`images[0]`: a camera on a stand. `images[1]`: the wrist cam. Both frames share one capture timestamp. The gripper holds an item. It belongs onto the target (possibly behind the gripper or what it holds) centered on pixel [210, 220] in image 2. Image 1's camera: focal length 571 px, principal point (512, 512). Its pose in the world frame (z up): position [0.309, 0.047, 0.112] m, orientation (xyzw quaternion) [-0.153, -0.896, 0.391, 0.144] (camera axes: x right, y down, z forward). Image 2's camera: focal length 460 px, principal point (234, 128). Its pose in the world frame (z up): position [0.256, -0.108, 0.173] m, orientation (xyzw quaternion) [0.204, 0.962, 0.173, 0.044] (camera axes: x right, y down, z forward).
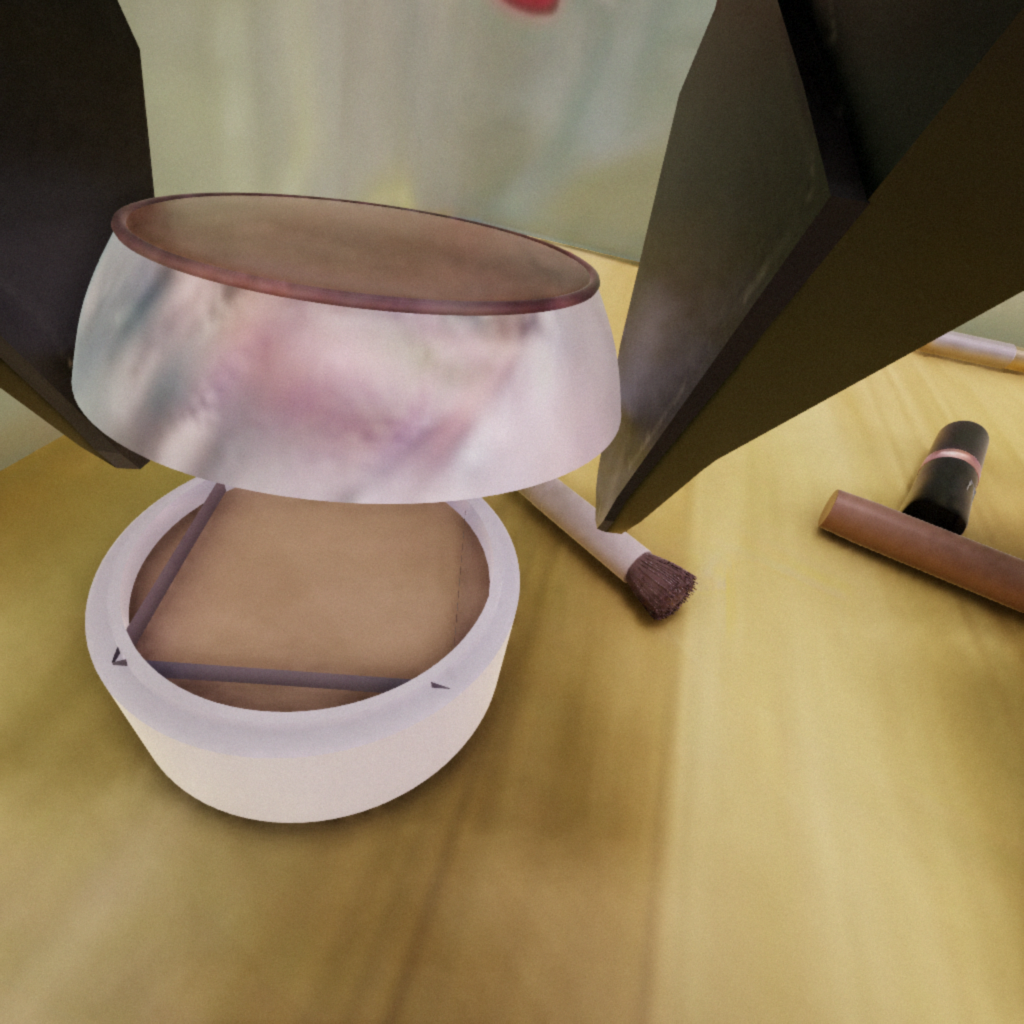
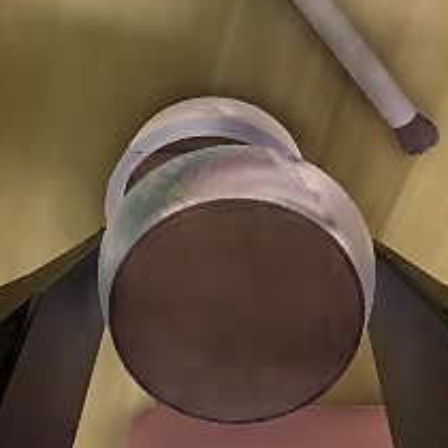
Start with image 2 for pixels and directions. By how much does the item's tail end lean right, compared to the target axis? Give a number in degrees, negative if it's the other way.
0.1
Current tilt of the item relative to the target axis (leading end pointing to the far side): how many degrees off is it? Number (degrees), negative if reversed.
7.1
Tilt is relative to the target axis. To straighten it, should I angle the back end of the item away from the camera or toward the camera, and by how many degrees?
Away from the camera, 7.1 degrees
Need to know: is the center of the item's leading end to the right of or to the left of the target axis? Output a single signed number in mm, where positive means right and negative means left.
9.2
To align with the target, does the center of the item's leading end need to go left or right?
left
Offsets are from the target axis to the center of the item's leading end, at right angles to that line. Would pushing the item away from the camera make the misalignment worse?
No
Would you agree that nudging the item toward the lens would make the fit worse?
Yes
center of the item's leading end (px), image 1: (377, 364)
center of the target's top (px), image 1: (322, 552)
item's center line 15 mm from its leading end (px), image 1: (379, 259)
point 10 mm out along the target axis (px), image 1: (318, 512)
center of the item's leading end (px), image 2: (236, 278)
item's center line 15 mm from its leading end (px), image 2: (236, 312)
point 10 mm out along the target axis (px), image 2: (208, 237)
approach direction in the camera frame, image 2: [0.01, -0.35, 0.94]
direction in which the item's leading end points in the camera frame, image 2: [0.00, -0.23, 0.97]
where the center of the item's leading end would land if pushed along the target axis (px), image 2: (237, 208)
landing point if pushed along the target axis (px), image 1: (380, 538)
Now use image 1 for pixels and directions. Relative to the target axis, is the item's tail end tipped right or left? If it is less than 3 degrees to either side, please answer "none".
none
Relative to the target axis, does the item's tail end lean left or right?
right
